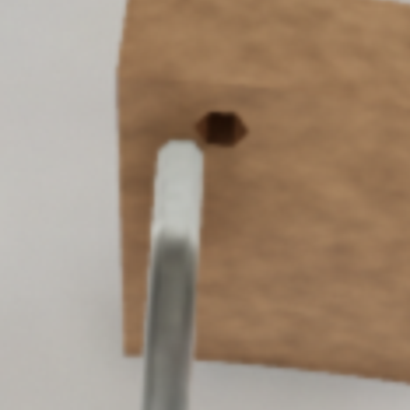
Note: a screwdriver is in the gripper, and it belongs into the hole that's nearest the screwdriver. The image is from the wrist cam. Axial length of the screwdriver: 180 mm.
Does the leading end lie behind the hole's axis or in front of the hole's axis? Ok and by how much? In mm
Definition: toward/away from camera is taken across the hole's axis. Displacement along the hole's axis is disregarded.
4 mm behind
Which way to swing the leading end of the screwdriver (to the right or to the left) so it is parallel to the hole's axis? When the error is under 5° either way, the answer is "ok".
ok
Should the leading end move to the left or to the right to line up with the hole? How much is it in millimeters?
5 mm right
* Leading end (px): (180,152)
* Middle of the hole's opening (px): (221,129)
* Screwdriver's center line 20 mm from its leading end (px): (173,254)
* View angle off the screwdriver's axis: 46°
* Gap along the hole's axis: 2 mm
